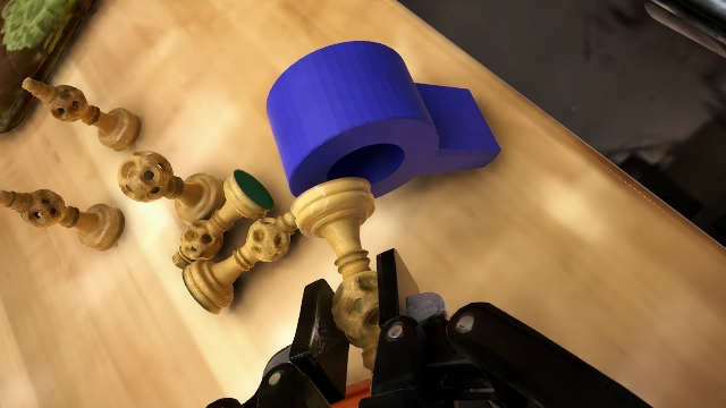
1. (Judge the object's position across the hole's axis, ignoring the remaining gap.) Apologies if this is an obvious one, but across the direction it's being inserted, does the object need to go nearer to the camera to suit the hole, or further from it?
further
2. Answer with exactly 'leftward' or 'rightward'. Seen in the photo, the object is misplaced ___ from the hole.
leftward
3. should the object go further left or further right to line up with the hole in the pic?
further right
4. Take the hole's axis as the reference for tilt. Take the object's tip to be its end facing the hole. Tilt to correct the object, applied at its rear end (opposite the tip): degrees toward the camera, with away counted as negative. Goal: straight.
4°
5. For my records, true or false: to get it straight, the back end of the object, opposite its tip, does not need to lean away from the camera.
True
